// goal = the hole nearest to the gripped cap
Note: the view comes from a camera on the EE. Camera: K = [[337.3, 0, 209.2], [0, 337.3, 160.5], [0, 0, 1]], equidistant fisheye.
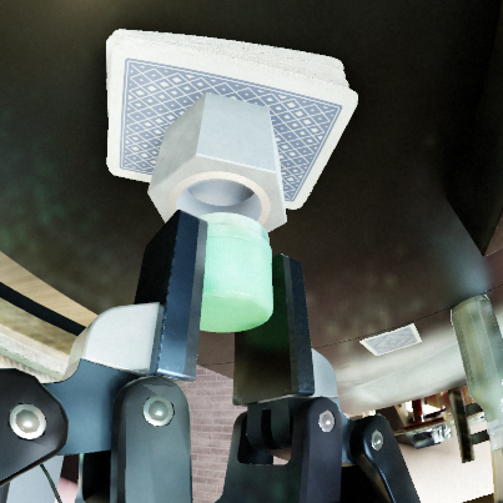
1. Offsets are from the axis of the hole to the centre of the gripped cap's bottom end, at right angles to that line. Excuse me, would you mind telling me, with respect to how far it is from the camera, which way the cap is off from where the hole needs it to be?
Too near the camera
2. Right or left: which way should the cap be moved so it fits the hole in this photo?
left
